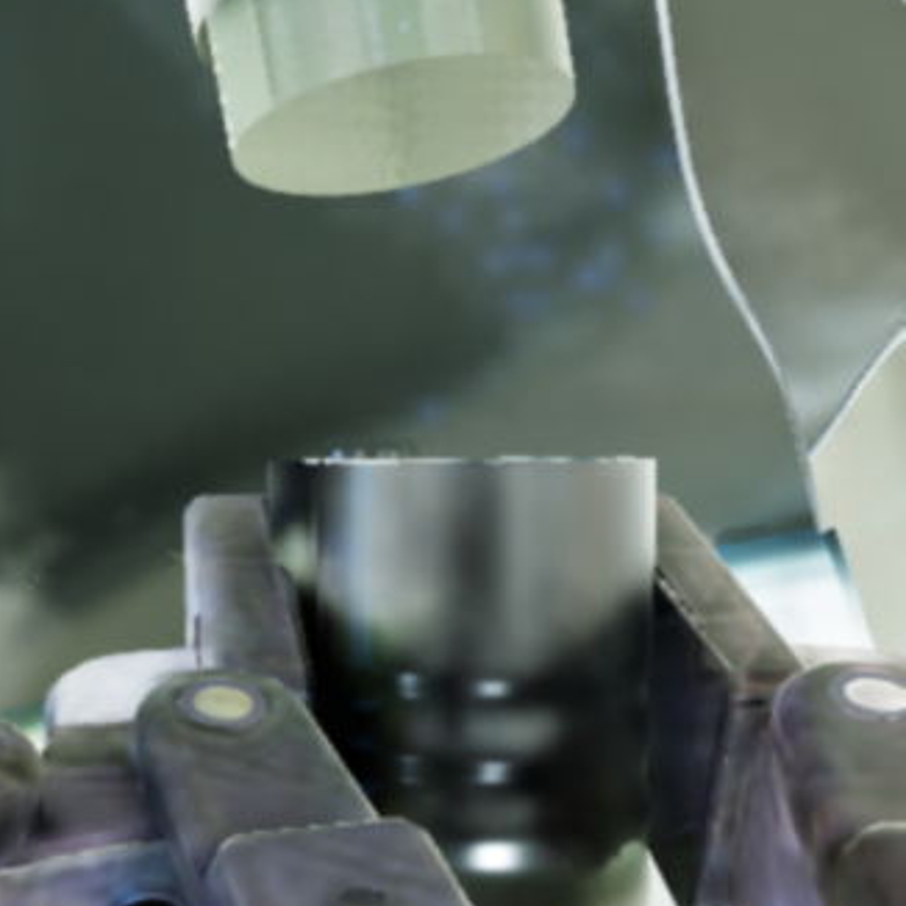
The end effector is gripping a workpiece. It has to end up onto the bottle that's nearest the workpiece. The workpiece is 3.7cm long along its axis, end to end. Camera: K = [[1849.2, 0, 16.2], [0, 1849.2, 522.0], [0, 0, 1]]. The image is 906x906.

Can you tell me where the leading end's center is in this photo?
(456, 460)

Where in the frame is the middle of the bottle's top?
(401, 130)

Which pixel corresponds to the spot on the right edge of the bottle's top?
(577, 93)

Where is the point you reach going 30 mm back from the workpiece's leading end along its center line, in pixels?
(456, 822)

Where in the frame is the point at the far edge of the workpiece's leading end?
(462, 458)

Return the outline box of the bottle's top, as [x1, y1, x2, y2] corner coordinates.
[232, 53, 574, 195]

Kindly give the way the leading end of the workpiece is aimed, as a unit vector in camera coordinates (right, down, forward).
[-0.01, -1.00, -0.04]

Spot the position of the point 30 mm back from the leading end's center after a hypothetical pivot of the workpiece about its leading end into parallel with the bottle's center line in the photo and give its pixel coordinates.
(519, 826)

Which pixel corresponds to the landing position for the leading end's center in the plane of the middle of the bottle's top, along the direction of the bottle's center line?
(405, 164)

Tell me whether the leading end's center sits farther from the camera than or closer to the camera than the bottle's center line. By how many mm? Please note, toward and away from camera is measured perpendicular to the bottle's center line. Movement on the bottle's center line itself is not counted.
farther, 8 mm

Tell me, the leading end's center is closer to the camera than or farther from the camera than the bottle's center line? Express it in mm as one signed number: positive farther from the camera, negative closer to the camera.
+8

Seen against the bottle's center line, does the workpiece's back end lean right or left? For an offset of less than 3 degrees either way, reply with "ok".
left

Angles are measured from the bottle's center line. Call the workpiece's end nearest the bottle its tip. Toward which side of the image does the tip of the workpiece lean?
Right

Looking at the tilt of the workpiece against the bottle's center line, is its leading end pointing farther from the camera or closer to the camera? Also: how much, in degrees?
closer, 11 degrees

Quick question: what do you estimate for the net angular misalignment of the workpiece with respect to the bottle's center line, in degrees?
15 degrees
